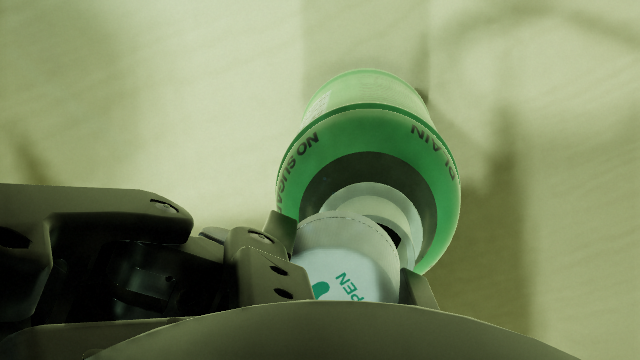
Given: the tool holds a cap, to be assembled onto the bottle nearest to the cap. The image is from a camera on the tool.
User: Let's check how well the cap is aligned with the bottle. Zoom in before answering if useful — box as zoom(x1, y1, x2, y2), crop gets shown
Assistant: zoom(170, 60, 450, 340)
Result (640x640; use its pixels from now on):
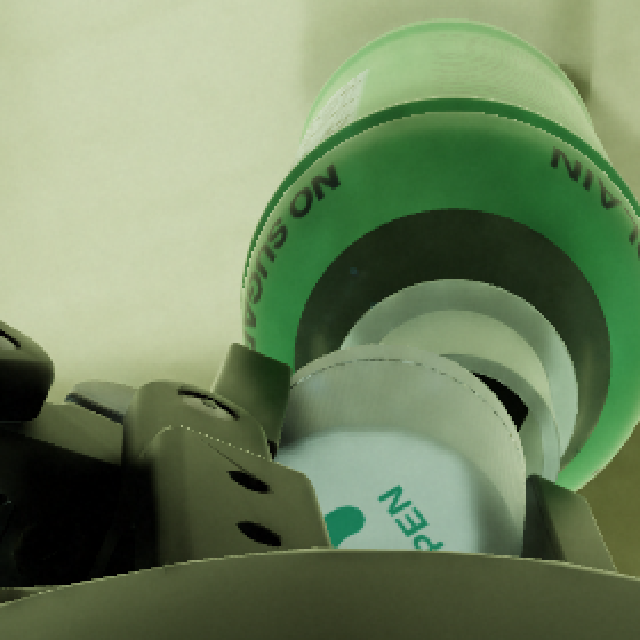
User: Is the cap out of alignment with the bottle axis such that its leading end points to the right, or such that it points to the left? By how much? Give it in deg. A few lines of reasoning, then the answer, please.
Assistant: Leading end at [386, 472]
10 mm back along its center line: [379, 513]
If it were straight, that would be at [383, 506]
The difference has a component of 3.8 px to the left
At about 9.54 px/mm, that's 3.8 / 9.54 = 0.4 mm
Its back end leans asin(0.4 / 10) = 2° that way, so its leading end points to the right
=> 2 degrees right
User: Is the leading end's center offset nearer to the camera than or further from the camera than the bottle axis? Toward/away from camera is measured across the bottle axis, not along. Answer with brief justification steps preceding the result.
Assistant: Leading end at [386, 472], bottle at [454, 455]
Gap along the axis ≈ 13.5 mm
Pushed straight on, it lands at [389, 431]
Its miss has a component of 22.2 px nearer to the camera
Scale that way ≈ 7.95 px/mm
Offset = 22.2 / 7.95 = 2.8 mm
=> nearer
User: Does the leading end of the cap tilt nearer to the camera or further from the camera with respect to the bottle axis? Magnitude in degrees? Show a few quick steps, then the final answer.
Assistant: If it were straight, the cap would be seen about 21° from end-on
It's seen about 26° from end-on
Its back end leans 26 - 21 = 5° further from the camera, so its leading end points nearer to the camera
=> 5 degrees nearer
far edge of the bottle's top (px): [451, 554]
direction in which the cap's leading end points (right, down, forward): [0.10, -0.32, 0.94]
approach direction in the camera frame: [0.06, -0.25, 0.97]
